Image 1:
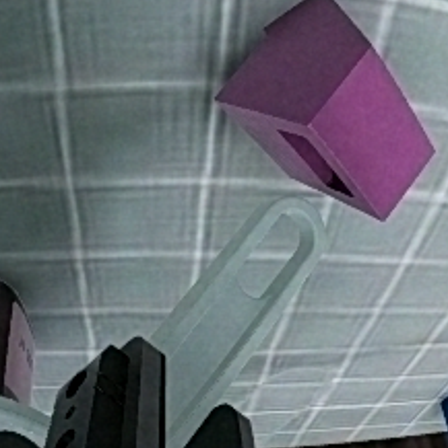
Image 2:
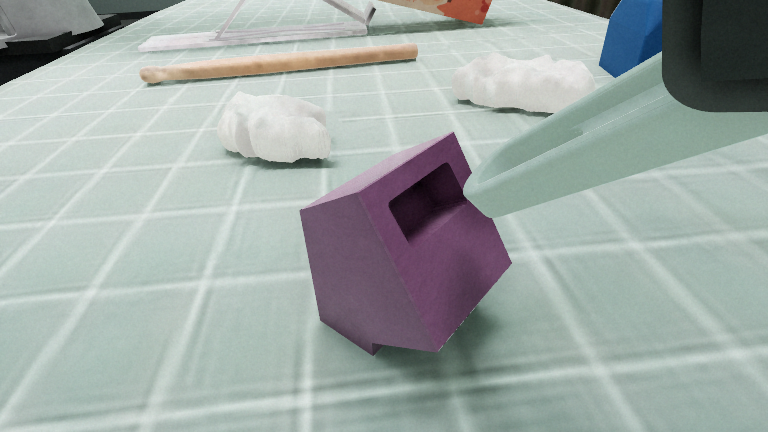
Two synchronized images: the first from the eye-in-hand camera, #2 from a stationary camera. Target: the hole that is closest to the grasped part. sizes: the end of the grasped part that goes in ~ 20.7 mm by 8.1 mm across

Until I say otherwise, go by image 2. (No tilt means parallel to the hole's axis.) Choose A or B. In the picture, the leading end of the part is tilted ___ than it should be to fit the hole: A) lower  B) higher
A

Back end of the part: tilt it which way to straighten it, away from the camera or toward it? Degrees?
Away from the camera, 11.1°

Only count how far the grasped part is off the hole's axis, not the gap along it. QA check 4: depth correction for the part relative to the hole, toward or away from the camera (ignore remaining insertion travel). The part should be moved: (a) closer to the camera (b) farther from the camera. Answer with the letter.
a

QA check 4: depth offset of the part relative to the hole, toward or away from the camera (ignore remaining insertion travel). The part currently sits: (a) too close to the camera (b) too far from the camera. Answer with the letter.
b

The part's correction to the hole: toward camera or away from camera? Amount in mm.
Toward camera, 8.0 mm.

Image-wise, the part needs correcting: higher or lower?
Lower

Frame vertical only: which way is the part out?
Toward the top

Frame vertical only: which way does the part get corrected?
Toward the bottom

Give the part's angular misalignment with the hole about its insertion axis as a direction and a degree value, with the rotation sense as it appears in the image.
anticlockwise 14.4 deg

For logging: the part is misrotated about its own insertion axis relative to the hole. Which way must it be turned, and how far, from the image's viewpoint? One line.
clockwise 14.4 degrees

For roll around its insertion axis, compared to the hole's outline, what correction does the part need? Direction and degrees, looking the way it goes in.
Clockwise 14.4°
